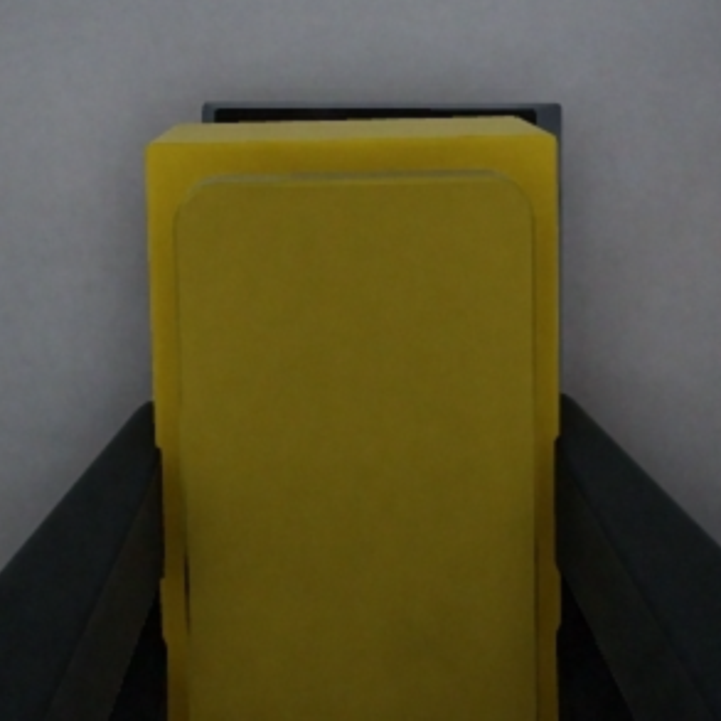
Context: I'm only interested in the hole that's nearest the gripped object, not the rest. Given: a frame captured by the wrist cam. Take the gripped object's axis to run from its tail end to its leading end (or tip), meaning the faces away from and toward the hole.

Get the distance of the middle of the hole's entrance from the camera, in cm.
12.5 cm
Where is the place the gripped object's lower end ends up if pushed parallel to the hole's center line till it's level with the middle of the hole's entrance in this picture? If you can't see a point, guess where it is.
[353, 447]
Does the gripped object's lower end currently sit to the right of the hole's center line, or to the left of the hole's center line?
left
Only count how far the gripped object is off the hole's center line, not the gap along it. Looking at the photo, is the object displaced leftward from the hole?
Yes
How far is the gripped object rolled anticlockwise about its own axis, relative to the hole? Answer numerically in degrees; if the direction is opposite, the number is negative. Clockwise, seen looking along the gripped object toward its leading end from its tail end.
1
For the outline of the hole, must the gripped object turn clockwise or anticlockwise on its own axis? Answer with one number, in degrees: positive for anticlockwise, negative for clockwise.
-1
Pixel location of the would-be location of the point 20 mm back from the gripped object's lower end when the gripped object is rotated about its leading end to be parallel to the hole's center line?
[361, 519]
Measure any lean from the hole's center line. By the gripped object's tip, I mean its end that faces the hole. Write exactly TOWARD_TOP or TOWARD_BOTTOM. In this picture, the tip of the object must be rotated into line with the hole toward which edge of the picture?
TOWARD_BOTTOM
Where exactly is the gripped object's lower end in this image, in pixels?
[354, 457]
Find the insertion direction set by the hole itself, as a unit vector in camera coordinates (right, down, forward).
[-0.01, 0.02, 1.00]
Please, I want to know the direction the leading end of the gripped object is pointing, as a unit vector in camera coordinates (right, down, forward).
[-0.01, -0.09, 1.00]
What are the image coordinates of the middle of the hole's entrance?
[382, 447]
